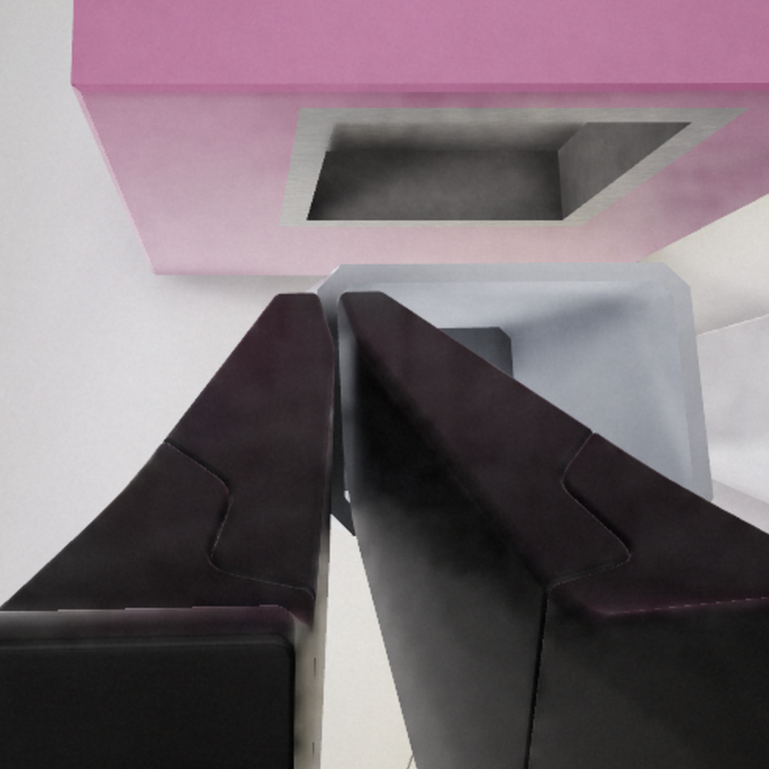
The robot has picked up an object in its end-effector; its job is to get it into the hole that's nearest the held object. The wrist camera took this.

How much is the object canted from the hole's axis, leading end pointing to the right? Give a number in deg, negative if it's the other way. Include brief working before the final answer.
Leading end at (435, 294)
10 mm back along its center line: (440, 382)
If it were straight, that would be at (439, 382)
The difference has a component of 1.6 px to the right
At about 8.99 px/mm, that's 1.6 / 8.99 = 0.2 mm
Its tail end leans asin(0.2 / 10) = 1° that way, so its leading end points to the left
Answer: -1
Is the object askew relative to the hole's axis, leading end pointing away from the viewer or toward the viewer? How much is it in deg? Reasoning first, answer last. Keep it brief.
If it were straight, the object would be seen about 82° from end-on
It's seen about 83° from end-on
Its tail end leans 83 - 82 = 1° away from the viewer, so its leading end points toward the viewer
Answer: 1 deg toward
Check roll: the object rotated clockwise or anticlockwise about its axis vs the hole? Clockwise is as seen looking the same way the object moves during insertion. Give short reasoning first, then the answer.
Across its leading end, its midline runs from (287, 295) to (579, 293)
Matched to the hole, that would run from (285, 297) to (585, 291)
So it's rolled about 6° clockwise
Answer: Clockwise
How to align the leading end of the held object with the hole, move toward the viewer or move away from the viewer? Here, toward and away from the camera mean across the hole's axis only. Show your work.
Leading end at (435, 294), hole at (467, 179)
Gap along the axis ≈ 15.6 mm
Pushed straight in, it lands at (429, 163)
Its miss has a component of 17.7 px toward the viewer
Scale that way ≈ 2.03 px/mm
Offset = 17.7 / 2.03 = 8.7 mm
Answer: Away
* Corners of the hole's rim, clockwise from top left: (334, 122), (692, 122), (562, 220), (306, 220)
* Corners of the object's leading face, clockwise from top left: (260, 317), (325, 264), (678, 262), (510, 315)
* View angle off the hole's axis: 76 deg
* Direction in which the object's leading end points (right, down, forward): [-0.02, -0.98, 0.22]
